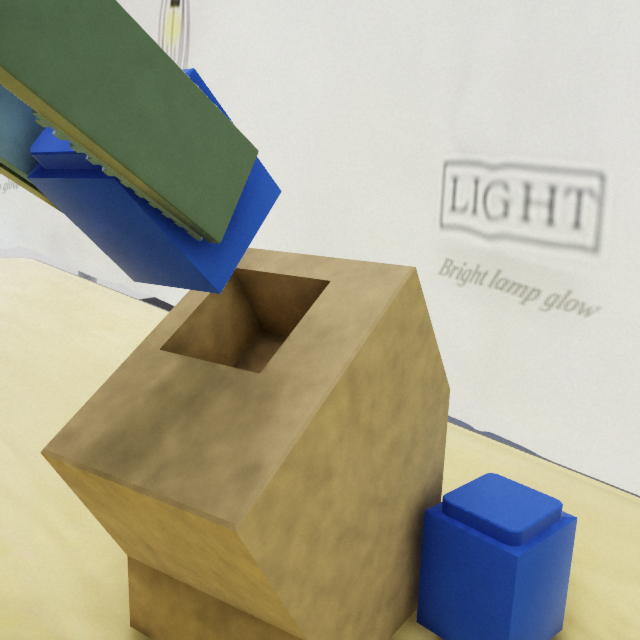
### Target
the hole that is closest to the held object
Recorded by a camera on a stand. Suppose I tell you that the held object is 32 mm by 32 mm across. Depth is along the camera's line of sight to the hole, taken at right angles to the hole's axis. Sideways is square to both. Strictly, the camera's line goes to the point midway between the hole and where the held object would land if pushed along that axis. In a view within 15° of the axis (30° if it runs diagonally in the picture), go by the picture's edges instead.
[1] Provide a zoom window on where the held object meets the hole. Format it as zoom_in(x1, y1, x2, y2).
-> zoom_in(50, 70, 420, 440)
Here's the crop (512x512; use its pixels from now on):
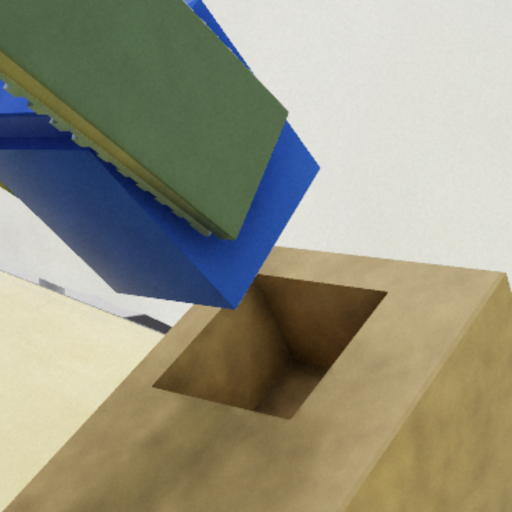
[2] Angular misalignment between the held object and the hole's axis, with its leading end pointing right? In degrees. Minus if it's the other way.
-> 12
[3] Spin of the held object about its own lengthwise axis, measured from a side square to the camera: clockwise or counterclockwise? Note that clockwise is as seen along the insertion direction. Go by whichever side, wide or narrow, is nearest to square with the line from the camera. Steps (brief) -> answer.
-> Across its leading end, its midline runs from x=172, y=301 to x=258, y=166
Square to the camera, that would run from x=150, y=288 to x=283, y=175
So it's rolled about 29° counterclockwise
Final answer: Counterclockwise
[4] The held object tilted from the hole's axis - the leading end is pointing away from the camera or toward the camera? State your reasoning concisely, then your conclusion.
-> Leading end at x=217, y=231
10 mm back along its center line: x=185, y=195
If it were straight, that would be at x=194, y=186
The difference has a component of 2.4 px toward the camera
At about 2.54 px/mm, that's 2.4 / 2.54 = 0.9 mm
Its tail end leans asin(0.9 / 10) = 5° that way, so its leading end points away from the camera
Final answer: Away
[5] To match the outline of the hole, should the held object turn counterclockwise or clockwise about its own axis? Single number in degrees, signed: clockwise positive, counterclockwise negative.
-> -1
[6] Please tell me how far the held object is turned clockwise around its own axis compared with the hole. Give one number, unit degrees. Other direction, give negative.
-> 1
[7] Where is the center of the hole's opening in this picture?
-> x=269, y=339
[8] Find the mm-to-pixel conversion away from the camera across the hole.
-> 2.9
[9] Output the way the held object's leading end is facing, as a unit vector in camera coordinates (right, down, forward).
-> [0.45, 0.57, 0.69]
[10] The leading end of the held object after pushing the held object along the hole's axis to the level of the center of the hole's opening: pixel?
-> x=269, y=339
